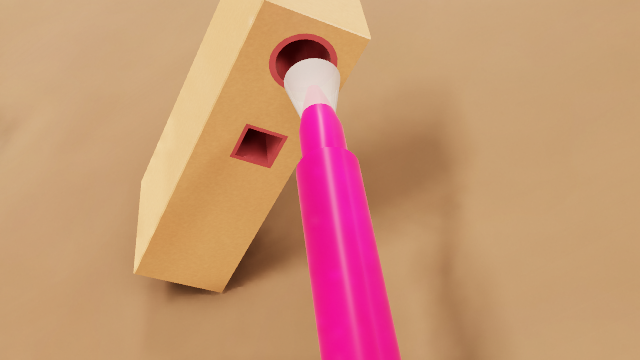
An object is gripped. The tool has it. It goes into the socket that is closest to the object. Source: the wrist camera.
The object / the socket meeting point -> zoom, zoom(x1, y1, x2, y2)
zoom(160, 0, 460, 300)
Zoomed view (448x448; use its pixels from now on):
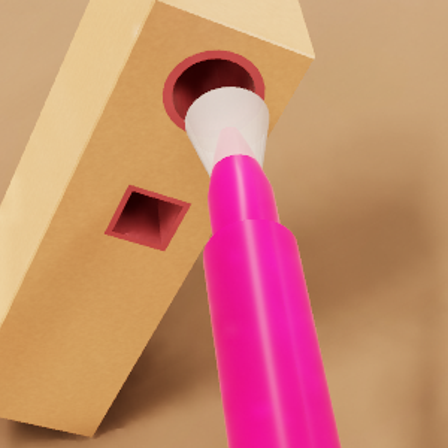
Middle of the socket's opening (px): (214, 95)
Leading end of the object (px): (226, 114)
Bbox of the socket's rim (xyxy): [172, 58, 255, 129]
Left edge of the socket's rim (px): (172, 102)
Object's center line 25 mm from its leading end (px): (242, 210)
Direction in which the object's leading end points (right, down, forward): [-0.12, -0.72, 0.69]
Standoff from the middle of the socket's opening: 13.7 mm
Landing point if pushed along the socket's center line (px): (218, 72)
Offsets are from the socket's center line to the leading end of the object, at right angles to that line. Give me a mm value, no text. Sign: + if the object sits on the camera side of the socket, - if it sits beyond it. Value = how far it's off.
4.7
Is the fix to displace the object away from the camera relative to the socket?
Yes
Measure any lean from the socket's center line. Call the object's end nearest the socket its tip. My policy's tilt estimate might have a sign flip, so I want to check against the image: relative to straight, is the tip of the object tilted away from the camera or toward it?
The tip is tilted toward the camera.
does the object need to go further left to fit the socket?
yes
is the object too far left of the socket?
no
